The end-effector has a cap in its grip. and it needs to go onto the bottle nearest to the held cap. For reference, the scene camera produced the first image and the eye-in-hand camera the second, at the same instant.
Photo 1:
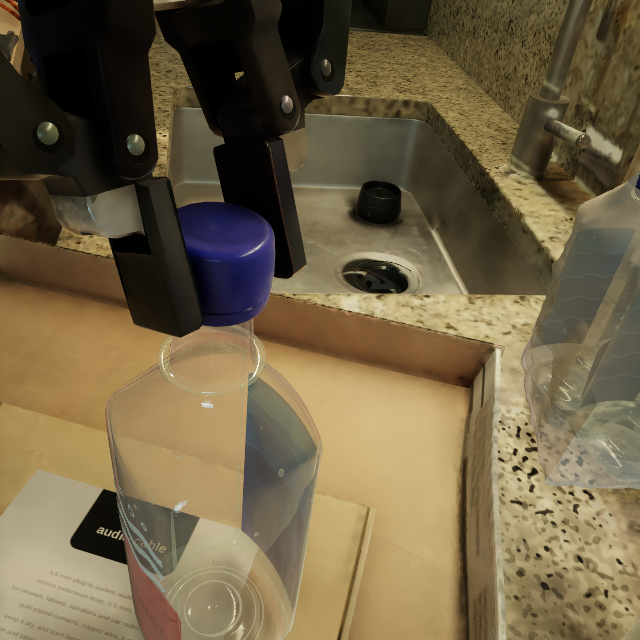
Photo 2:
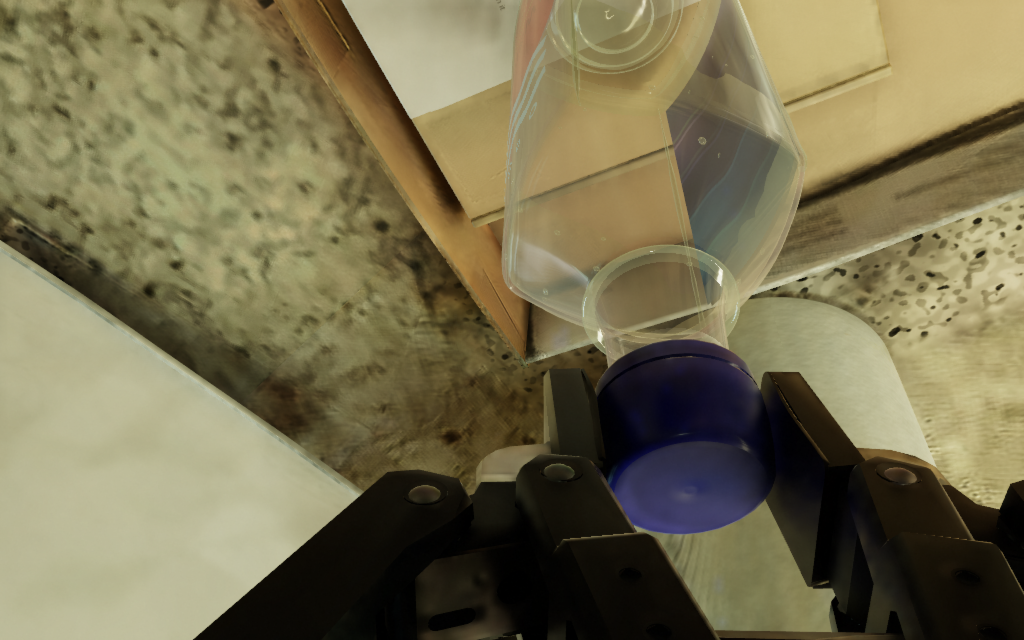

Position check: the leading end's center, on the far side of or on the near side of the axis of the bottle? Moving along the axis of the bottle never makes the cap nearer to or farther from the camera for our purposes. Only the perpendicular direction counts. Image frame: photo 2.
Far side

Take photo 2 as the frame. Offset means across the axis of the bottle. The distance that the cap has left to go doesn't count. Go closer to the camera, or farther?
Closer.

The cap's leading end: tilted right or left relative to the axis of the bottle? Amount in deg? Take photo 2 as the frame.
Left, 1 degree

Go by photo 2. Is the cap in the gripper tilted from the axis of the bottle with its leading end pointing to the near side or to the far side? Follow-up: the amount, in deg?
Near side, 2 degrees

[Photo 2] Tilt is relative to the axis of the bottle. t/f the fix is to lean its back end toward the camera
true
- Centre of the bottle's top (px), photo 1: (212, 306)
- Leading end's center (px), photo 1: (214, 294)
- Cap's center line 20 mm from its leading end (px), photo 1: (218, 231)
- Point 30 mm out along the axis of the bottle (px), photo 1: (212, 212)
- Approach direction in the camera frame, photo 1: [-0.10, 0.78, 0.61]
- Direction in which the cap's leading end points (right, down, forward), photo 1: [-0.15, 0.78, 0.61]
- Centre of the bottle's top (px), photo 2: (670, 373)
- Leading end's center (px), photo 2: (672, 394)
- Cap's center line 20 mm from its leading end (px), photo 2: (688, 481)
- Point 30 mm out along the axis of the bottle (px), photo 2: (689, 501)
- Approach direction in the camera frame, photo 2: [0.02, -0.65, 0.76]
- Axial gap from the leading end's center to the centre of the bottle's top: 4.7 mm
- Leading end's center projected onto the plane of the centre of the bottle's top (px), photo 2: (670, 376)
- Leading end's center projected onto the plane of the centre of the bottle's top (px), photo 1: (214, 307)

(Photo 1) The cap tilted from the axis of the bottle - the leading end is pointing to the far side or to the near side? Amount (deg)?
0 degrees

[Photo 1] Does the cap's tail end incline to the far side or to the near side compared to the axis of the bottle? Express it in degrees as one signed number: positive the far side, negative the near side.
0

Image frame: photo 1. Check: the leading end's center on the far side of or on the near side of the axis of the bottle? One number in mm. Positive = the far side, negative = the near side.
-0.5
